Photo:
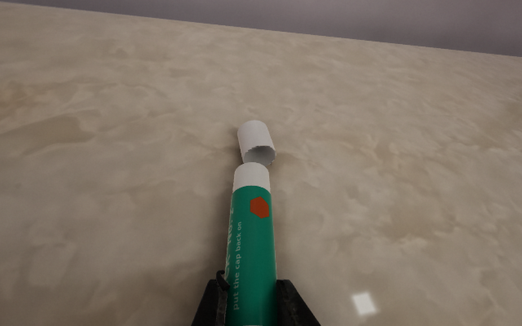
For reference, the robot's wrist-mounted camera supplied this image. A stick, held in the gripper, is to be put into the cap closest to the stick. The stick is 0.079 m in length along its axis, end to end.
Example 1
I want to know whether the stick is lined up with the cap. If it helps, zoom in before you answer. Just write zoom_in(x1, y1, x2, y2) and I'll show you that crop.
zoom_in(110, 86, 350, 326)
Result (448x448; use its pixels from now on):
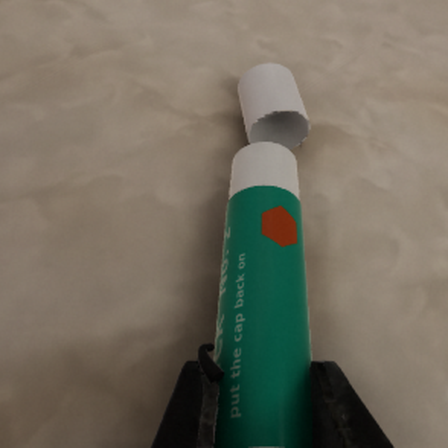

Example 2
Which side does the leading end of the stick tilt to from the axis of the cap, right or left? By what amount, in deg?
10 deg right

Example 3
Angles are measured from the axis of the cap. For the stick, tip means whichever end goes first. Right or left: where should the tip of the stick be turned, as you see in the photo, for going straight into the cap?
left

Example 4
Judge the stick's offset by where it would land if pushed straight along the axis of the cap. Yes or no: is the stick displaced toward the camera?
Yes

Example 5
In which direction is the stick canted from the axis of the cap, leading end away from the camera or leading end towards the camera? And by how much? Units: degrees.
8 deg away

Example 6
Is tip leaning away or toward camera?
away
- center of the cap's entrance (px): (279, 132)
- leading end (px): (264, 164)
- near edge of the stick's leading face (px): (258, 141)
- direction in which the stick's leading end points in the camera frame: [-0.02, -0.69, 0.72]
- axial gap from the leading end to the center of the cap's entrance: 12.8 mm
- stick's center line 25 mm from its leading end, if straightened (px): (283, 243)
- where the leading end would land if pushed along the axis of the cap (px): (256, 130)
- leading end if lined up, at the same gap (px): (288, 165)
